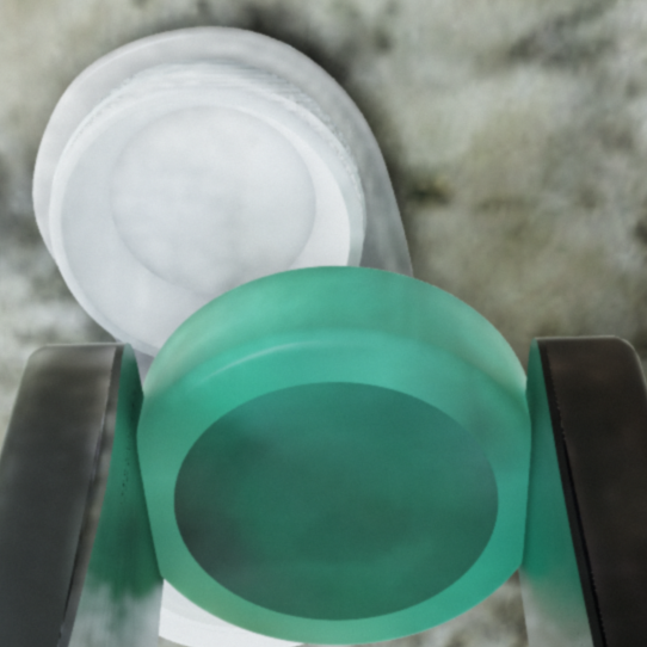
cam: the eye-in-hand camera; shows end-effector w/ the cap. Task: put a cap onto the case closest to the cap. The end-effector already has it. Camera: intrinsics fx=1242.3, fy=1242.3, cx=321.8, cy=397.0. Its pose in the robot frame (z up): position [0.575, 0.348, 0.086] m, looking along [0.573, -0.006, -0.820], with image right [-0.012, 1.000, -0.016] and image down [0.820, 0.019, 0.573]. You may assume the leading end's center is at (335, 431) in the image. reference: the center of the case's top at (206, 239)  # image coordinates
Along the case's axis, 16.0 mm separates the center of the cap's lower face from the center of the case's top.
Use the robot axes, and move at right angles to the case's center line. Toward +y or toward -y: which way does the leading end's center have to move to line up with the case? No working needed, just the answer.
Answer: -y

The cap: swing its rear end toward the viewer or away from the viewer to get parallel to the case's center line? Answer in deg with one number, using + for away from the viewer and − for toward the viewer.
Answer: -3

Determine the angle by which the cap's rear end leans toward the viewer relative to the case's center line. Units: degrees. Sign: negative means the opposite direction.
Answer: -3

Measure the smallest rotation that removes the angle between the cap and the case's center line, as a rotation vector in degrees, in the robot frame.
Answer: [0, -3, 0]

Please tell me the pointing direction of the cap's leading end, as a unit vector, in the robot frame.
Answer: [-0.05, -0.01, -1.00]

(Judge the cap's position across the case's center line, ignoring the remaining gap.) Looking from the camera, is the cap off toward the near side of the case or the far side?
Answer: Far side

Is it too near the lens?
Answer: No

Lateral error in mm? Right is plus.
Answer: 12.0 mm
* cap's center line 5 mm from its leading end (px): (335, 473)
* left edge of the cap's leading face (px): (138, 413)
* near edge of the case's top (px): (215, 87)
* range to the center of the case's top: 10.7 cm
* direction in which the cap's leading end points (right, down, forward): [0.01, -0.61, 0.79]
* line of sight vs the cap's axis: 39°
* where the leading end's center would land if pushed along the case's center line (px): (337, 324)
